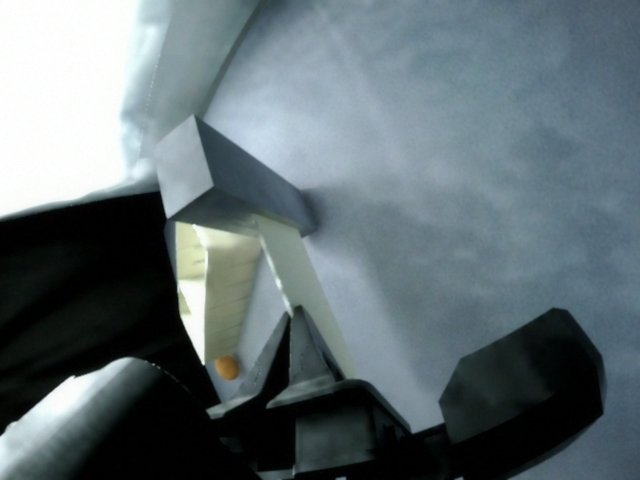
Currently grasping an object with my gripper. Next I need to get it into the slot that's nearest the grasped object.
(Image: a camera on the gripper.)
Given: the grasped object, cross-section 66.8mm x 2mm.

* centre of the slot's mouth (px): [261, 229]
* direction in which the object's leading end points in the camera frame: [-0.39, -0.90, 0.20]
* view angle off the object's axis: 72°
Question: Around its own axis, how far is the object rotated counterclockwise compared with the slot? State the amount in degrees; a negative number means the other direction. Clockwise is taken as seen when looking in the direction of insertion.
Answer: 0
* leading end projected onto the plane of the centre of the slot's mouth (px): [277, 222]
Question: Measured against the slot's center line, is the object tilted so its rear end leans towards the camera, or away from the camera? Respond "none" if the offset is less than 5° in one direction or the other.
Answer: none
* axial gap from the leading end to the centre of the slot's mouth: 0 mm
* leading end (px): [277, 223]
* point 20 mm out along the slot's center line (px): [272, 258]
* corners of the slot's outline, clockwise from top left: [227, 223], [234, 219], [285, 233], [280, 236]
